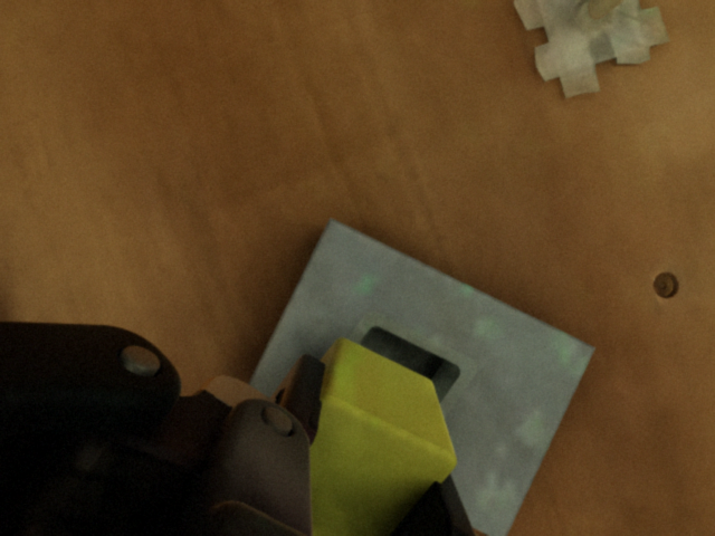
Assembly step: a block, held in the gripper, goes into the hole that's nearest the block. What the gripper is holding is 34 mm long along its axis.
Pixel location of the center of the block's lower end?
x=355, y=397
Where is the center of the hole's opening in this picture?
x=388, y=388
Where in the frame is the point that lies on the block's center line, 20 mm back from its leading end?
x=351, y=439
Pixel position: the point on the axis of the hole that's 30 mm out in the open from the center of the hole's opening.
x=400, y=424
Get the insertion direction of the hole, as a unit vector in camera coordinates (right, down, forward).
[-0.02, 0.02, 1.00]
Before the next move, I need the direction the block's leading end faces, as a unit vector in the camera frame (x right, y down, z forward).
[0.04, -0.17, 0.99]
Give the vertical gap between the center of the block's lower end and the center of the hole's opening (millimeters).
9.4
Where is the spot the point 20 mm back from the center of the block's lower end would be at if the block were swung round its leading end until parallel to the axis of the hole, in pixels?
x=356, y=423
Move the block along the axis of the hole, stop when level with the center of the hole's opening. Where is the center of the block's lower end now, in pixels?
x=355, y=388
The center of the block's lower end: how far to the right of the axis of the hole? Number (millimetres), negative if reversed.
-9.5
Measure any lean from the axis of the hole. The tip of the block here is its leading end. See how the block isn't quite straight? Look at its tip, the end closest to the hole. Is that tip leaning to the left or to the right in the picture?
Right
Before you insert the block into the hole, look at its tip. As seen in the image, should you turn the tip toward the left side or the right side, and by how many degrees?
The left side, 3 degrees
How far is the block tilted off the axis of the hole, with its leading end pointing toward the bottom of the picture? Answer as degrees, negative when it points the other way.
-11
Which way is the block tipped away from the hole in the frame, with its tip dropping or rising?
rising
